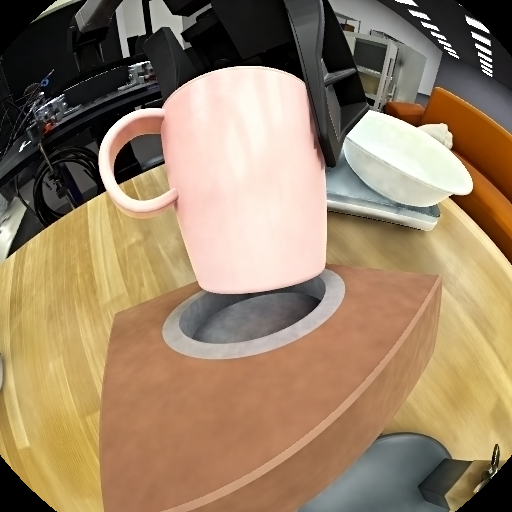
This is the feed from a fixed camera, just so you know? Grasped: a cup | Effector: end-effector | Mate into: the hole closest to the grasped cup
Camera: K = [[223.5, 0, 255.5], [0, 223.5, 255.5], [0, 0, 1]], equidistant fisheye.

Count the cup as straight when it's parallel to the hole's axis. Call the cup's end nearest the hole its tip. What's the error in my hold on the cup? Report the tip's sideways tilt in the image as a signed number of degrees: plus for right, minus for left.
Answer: -6°
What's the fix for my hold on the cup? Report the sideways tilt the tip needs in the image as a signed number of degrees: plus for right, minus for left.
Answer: 6°
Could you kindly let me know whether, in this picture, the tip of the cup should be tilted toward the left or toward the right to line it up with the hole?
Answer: The tip should be tilted toward the right.
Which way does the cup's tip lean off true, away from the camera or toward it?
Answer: Toward
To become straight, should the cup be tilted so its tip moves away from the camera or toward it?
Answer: It should be tilted so its tip moves away from the camera.
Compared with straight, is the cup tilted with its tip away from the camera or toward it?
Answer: It's tilted with its tip toward the camera.
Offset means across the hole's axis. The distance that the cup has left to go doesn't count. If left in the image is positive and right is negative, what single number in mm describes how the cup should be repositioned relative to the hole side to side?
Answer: +6.5 mm
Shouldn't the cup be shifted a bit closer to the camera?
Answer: Yes
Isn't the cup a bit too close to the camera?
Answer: No
